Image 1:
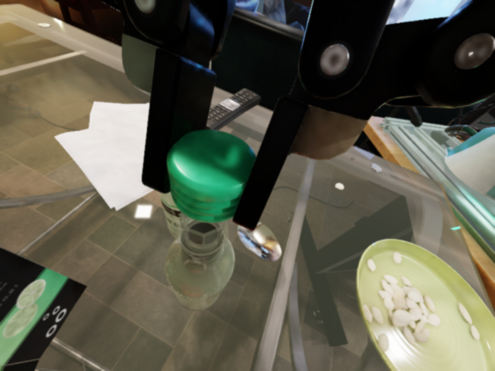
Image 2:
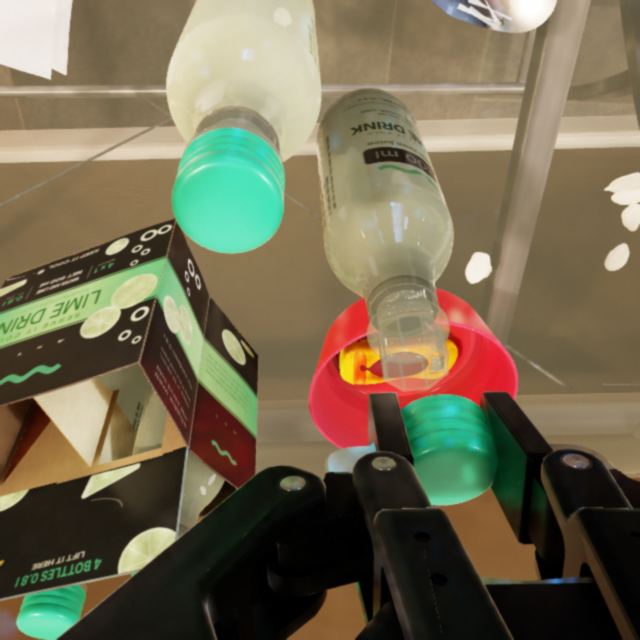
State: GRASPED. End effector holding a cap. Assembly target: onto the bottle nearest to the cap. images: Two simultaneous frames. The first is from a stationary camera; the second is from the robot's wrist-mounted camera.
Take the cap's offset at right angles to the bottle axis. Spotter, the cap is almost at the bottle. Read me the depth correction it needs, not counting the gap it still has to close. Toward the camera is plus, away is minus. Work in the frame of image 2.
+2 mm
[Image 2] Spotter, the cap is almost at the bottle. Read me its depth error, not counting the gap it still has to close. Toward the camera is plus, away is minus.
-2 mm
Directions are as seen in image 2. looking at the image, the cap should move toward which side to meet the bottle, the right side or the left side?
the left side
